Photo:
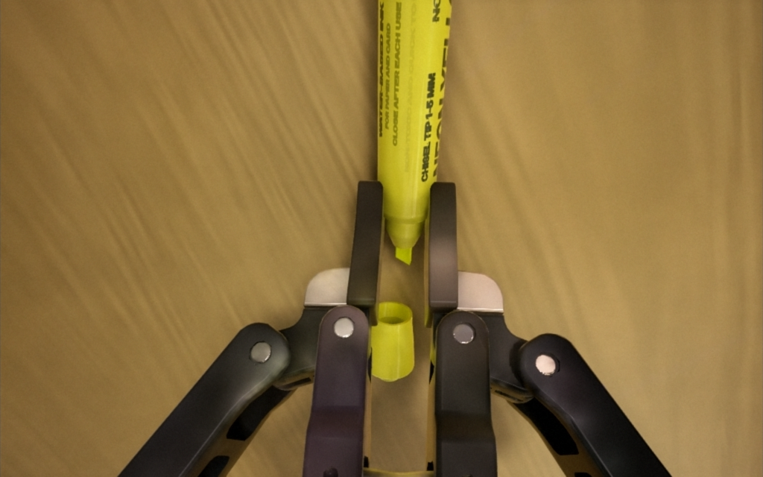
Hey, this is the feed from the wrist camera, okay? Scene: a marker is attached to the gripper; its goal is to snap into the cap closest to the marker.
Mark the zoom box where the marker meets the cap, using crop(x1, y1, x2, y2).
crop(300, 160, 530, 390)
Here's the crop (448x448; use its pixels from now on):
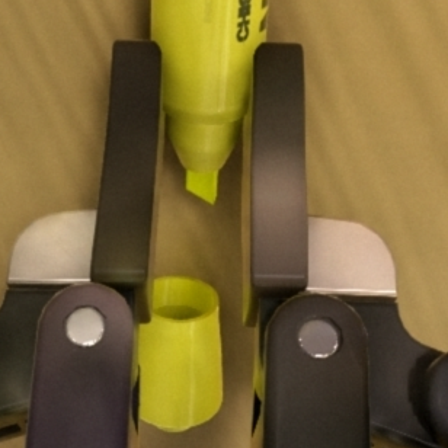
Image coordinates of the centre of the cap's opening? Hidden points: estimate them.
(178, 298)
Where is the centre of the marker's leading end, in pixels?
(206, 198)
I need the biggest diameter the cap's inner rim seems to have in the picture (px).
72 px
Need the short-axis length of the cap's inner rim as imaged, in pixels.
41 px
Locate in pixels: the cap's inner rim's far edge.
(179, 278)
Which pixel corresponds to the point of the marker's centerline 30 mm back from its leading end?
(214, 40)
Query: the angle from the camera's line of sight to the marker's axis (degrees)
51°
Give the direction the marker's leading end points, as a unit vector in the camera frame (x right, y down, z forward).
[-0.01, 0.81, 0.58]
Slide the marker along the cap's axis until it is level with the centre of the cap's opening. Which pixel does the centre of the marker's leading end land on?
(199, 309)
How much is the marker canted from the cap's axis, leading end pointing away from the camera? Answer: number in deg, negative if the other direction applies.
10
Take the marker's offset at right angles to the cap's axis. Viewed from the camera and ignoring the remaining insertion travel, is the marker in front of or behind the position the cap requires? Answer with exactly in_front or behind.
in_front
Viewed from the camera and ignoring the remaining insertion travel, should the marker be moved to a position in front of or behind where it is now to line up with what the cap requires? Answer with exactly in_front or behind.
behind
